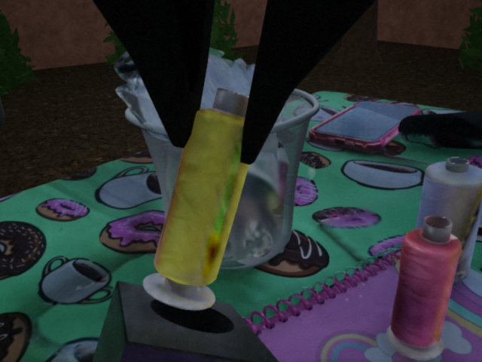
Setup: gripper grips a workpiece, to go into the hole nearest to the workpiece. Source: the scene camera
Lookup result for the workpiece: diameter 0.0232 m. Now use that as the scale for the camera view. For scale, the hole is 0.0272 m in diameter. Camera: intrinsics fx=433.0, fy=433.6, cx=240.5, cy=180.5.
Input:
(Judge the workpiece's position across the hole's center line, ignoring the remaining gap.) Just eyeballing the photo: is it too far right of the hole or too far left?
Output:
It's too far left.

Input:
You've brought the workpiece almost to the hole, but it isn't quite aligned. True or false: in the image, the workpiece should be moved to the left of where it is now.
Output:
False

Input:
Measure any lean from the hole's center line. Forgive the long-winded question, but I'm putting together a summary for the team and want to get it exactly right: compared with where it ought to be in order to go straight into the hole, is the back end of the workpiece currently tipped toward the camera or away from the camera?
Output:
Toward

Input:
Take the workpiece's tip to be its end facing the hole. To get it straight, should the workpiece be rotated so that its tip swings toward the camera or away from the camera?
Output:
Toward the camera

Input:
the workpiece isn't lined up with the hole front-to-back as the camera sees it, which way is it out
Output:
forward, toward the camera

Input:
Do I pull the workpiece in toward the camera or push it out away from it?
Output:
Push it out away from the camera, 1.7 mm.

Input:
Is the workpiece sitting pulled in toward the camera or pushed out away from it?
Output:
Pulled in toward the camera, 1.7 mm.
